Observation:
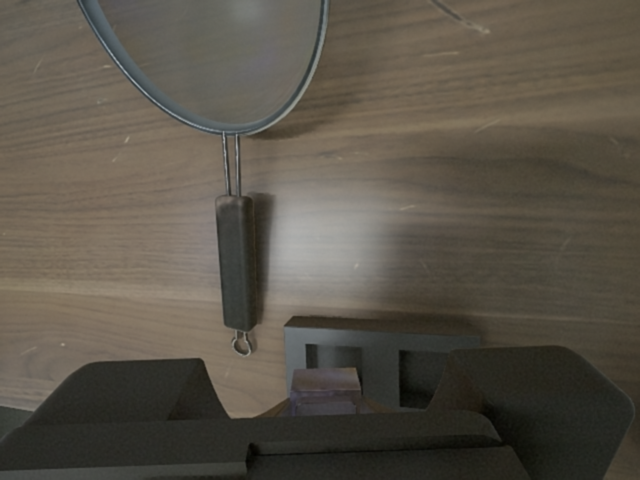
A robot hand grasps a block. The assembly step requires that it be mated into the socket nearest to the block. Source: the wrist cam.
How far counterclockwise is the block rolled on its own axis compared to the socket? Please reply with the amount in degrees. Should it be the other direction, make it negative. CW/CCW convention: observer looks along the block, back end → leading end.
-1
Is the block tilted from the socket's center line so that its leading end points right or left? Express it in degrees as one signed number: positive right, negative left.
-13
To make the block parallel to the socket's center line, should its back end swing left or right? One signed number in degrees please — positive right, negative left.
-13
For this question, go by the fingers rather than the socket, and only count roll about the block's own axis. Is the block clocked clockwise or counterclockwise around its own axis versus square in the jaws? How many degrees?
Clockwise, 1 deg
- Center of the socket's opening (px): [333, 372]
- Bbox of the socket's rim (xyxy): [305, 343, 363, 402]
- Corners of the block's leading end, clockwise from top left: [293, 368], [355, 367], [356, 425], [294, 427]
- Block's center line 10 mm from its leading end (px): [325, 410]
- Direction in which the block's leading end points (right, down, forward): [-0.01, -0.10, 1.00]
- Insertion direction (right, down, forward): [0.23, -0.09, 0.97]
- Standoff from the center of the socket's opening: 23.9 mm
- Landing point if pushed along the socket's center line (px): [333, 373]
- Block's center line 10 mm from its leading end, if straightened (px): [320, 410]
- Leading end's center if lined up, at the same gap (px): [325, 397]
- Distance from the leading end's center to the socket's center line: 0.4 mm
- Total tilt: 14 deg
